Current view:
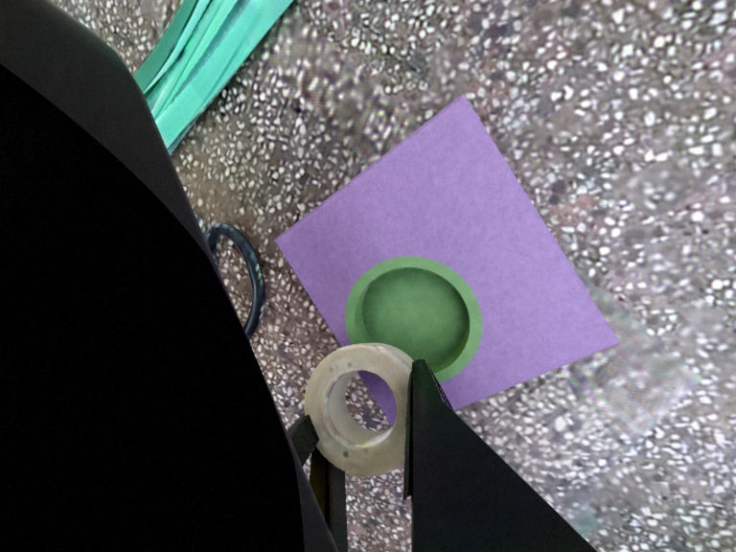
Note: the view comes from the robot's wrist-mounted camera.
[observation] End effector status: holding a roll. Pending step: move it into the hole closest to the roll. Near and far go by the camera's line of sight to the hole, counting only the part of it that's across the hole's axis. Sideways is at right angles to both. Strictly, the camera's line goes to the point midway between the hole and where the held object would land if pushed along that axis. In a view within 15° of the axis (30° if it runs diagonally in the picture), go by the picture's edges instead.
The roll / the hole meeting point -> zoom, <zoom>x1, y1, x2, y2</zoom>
<zoom>170, 192, 530, 552</zoom>
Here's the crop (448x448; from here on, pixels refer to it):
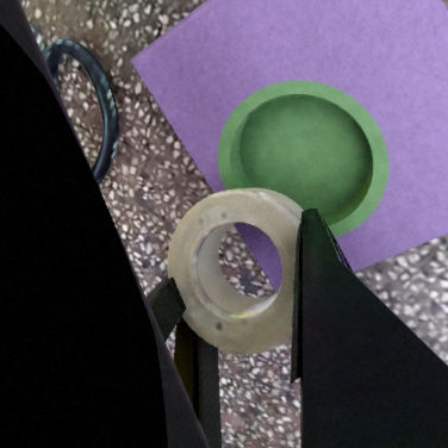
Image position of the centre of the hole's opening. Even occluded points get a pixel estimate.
(297, 163)
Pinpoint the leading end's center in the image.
(255, 256)
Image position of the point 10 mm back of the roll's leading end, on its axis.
(246, 262)
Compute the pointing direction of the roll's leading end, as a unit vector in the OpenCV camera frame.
[0.30, 0.19, 0.94]
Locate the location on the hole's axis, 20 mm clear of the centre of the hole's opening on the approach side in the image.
(287, 187)
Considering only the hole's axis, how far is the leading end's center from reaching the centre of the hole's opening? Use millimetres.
9.3 mm
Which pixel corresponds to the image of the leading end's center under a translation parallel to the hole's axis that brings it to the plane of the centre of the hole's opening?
(262, 240)
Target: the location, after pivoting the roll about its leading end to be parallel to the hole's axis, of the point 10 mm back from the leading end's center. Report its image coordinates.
(246, 275)
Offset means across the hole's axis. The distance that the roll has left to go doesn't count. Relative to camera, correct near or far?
Near
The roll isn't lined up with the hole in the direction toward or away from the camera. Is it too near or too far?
Too far
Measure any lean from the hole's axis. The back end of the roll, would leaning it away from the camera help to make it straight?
Yes
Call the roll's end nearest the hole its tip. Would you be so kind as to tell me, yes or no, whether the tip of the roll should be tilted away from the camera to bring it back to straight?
No
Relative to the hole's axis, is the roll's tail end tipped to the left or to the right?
left
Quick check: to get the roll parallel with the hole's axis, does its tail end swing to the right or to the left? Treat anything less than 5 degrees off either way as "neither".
right
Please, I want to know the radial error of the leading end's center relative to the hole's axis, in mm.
30.2
